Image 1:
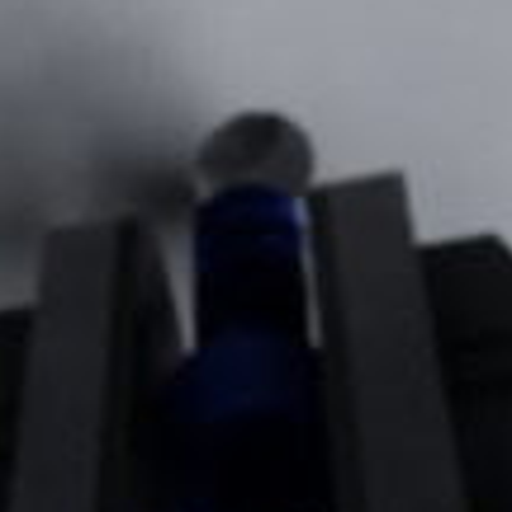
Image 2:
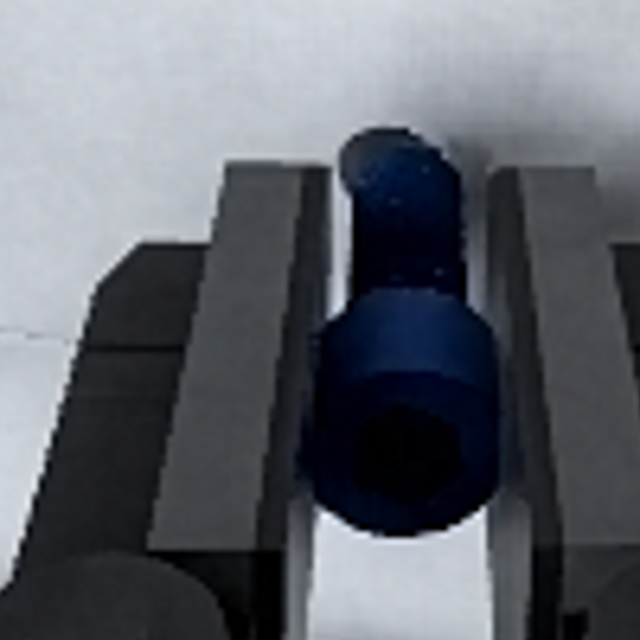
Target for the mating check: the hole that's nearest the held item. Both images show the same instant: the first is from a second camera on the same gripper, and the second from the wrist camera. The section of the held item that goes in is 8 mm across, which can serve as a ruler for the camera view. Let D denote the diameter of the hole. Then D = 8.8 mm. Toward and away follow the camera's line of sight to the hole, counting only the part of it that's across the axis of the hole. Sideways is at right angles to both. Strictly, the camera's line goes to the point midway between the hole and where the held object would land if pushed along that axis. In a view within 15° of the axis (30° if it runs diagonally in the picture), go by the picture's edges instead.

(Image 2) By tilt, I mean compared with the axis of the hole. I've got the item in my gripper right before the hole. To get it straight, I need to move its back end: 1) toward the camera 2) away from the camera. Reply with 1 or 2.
2
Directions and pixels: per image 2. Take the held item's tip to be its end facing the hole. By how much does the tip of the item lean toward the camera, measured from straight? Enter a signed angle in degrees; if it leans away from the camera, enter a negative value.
-11.5°
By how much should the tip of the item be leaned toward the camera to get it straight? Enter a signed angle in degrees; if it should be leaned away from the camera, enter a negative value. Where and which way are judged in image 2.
11.5°
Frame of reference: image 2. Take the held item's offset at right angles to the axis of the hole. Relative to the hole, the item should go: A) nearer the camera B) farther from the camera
B
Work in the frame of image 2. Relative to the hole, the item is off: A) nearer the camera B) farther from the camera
A
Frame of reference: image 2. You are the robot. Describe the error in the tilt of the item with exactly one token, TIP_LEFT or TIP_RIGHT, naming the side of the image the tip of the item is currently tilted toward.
TIP_LEFT
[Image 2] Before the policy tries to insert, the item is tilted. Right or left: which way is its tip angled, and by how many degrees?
Left, 10.4 degrees
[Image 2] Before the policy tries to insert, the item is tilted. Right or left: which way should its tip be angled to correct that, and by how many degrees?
Right, 10.4 degrees
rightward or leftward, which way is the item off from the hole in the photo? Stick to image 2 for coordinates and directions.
rightward
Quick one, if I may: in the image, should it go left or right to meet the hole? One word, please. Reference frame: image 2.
left
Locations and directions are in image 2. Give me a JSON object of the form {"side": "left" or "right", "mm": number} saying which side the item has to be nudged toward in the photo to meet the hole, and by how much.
{"side": "left", "mm": 1}
